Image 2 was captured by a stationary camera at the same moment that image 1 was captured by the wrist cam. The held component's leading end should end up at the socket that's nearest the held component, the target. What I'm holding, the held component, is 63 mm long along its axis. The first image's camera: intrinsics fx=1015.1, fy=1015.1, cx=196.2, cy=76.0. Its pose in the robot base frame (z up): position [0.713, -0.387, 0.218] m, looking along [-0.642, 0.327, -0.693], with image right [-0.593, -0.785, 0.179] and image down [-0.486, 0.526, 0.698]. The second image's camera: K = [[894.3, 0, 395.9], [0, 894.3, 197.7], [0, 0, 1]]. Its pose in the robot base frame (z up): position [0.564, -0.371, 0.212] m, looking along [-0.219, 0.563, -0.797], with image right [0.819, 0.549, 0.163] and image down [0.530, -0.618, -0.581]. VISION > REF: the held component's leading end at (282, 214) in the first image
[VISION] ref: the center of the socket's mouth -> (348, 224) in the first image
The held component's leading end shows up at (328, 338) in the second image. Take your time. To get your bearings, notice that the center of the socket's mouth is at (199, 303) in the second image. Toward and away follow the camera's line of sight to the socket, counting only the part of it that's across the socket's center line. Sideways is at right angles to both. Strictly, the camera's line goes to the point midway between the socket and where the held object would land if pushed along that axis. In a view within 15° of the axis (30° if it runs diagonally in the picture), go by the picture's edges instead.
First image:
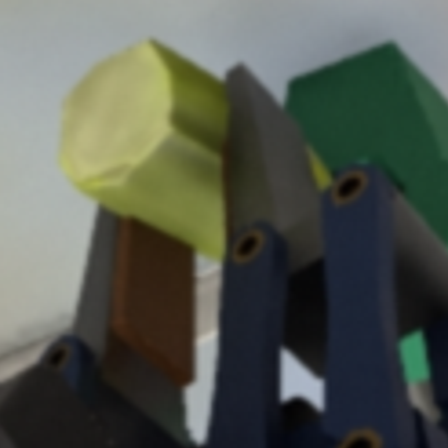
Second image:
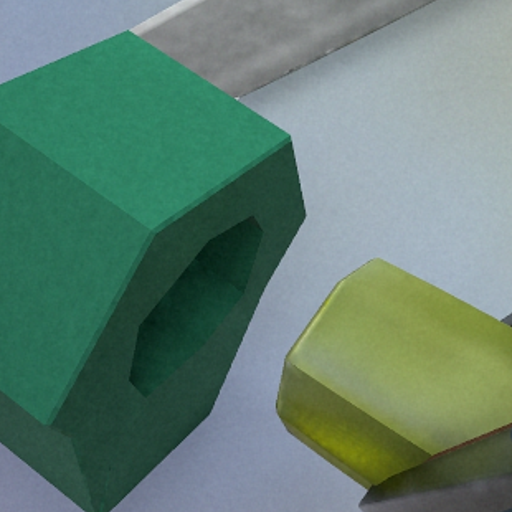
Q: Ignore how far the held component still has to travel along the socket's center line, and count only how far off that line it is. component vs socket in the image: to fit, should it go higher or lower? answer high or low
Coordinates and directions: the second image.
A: low
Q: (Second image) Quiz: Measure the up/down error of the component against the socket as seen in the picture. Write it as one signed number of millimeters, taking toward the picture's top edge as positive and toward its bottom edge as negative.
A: +8 mm
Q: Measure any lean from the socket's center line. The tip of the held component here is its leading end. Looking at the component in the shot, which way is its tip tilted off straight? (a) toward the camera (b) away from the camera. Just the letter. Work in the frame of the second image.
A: b
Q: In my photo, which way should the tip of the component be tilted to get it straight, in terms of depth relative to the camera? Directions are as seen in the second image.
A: Toward the camera
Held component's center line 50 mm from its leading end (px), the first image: (154, 134)
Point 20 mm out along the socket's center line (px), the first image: (305, 190)
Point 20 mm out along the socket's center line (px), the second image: (294, 372)
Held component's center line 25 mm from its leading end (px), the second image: (459, 421)
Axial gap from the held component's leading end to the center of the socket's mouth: 21 mm
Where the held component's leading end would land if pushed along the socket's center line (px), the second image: (225, 265)
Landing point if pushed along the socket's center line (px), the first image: (330, 249)
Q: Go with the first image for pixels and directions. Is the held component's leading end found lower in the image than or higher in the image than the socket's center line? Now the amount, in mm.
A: Lower, 8 mm
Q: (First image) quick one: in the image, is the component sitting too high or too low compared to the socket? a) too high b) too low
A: b
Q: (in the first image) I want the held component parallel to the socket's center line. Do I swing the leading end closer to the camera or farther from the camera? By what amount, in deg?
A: Closer, 6°
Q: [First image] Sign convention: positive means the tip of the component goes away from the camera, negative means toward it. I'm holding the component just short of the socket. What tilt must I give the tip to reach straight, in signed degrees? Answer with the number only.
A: -6
